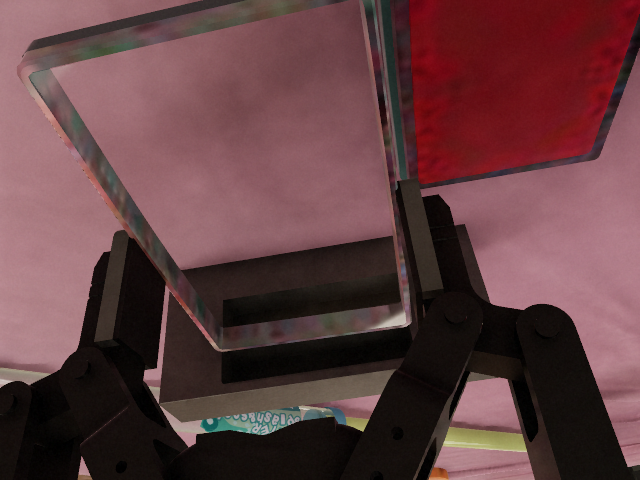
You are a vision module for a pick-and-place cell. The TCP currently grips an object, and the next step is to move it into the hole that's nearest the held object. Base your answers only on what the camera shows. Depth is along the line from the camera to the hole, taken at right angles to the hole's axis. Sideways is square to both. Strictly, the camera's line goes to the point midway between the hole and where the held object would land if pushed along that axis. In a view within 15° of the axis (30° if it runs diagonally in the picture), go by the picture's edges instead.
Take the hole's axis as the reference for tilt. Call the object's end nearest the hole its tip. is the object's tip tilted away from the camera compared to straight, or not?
no
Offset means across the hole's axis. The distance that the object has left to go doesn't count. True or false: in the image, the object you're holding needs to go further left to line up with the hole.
True
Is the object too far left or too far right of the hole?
right
